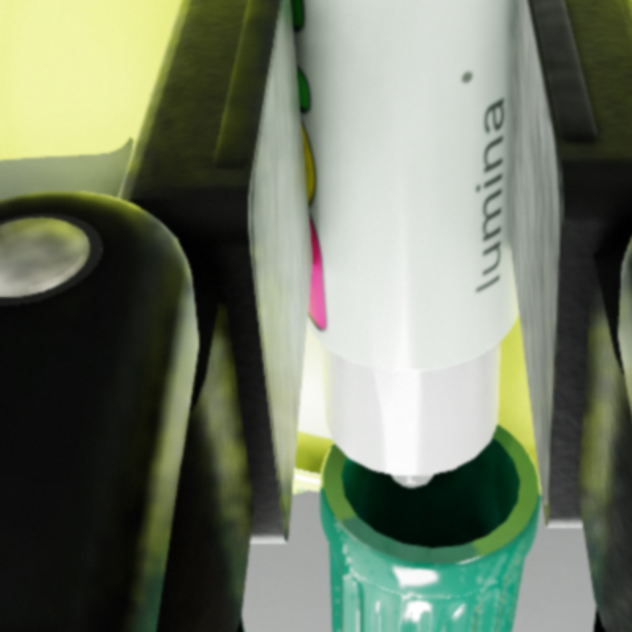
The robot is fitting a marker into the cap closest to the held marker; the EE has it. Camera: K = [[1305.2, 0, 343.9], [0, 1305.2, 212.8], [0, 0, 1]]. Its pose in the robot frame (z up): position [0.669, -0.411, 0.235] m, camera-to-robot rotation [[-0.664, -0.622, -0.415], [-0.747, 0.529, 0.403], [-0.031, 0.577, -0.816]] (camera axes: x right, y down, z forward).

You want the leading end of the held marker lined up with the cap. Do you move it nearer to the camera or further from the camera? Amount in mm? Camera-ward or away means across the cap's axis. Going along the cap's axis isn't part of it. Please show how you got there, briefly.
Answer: Leading end at [413, 480], cap at [430, 478]
Gap along the axis ≈ 1.5 mm
Pushed straight in, it lands at [412, 492]
Its miss has a component of 15.5 px nearer to the camera
Scale that way ≈ 8.92 px/mm
Offset = 15.5 / 8.92 = 1.7 mm
So: 1.7 mm further
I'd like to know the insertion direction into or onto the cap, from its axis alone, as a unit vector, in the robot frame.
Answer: [-0.74, 0.67, 0.00]
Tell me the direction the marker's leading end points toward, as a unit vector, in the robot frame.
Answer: [-0.78, 0.63, 0.00]
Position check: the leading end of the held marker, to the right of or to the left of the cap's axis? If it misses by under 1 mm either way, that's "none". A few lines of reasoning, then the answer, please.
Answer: Leading end at [413, 480], cap at [430, 478]
Gap along the axis ≈ 1.5 mm
Pushed straight in, it lands at [412, 492]
Its miss has a component of 17.3 px to the left
Scale that way ≈ 12.02 px/mm
Offset = 17.3 / 12.02 = 1.4 mm
So: Left
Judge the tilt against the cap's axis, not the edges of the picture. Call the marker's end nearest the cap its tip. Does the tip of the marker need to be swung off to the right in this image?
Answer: No.
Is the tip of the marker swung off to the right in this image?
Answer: Yes.
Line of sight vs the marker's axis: 43°
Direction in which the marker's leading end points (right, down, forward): [0.05, 0.82, 0.57]
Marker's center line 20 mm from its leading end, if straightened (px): [423, 289]
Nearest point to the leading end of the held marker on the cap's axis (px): [431, 465]
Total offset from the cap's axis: 2.3 mm
